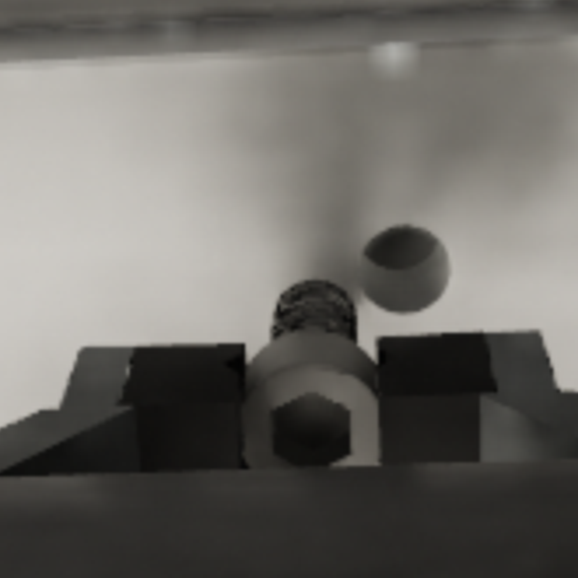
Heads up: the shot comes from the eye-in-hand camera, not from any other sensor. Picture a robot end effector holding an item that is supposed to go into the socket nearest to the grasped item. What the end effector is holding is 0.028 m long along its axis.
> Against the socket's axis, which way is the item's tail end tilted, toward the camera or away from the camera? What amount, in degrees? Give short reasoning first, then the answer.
If it were straight, the item would be seen about 20° from end-on
It's seen about 20° from end-on
Its tail end leans 20 - 20 = 0°
Final answer: 0°

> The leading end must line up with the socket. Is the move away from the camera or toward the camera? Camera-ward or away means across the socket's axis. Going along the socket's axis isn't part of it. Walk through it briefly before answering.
Leading end at (314, 317), socket at (404, 270)
Gap along the axis ≈ 2.1 mm
Pushed straight in, it lands at (314, 310)
Its miss has a component of 31.6 px away from the camera
Scale that way ≈ 9.52 px/mm
Offset = 31.6 / 9.52 = 3.3 mm
Final answer: toward
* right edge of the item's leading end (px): (356, 313)
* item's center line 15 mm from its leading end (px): (312, 374)
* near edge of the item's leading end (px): (310, 277)
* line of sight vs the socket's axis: 19°
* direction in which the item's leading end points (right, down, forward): [0.04, -0.39, 0.92]
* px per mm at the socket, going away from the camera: 9.6
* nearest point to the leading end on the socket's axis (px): (405, 276)
